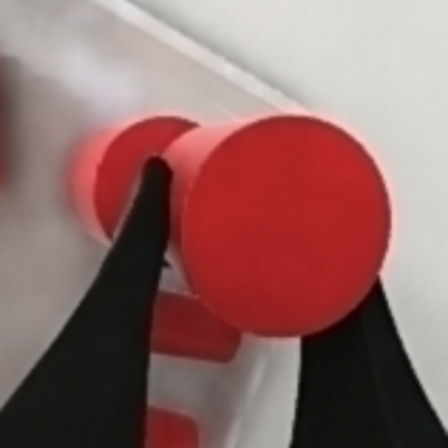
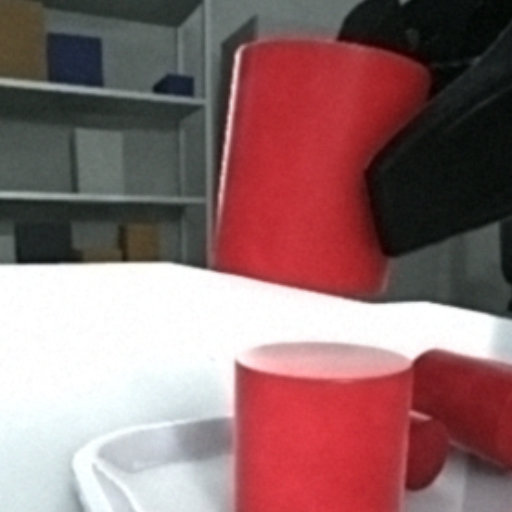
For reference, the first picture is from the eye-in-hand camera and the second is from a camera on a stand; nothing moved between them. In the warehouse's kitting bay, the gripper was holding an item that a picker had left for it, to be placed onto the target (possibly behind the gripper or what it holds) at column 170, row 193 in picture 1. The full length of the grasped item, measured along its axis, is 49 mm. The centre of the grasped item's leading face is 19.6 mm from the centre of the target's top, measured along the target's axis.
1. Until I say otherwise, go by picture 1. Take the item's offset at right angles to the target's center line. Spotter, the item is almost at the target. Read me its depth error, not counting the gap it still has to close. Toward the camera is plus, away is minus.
-10 mm
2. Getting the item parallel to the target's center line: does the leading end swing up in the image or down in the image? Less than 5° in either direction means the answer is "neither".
neither
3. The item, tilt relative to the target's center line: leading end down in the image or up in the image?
up
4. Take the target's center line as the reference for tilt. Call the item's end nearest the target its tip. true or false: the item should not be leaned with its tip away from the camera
true
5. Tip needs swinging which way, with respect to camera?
Toward the camera.
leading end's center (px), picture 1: [228, 204]
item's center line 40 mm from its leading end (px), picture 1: [277, 224]
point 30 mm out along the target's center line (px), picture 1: [208, 199]
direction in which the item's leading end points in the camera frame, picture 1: [-0.31, -0.16, 0.94]
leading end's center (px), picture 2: [297, 276]
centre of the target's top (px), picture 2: [321, 356]
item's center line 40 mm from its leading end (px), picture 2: [325, 109]
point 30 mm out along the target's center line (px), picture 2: [326, 235]
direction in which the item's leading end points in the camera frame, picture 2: [-0.14, 0.94, 0.31]
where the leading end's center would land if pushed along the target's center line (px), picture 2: [295, 349]
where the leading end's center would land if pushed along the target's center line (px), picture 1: [202, 200]
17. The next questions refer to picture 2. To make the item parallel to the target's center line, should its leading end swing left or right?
right
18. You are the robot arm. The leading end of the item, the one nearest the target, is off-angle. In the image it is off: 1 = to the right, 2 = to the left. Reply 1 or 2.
2
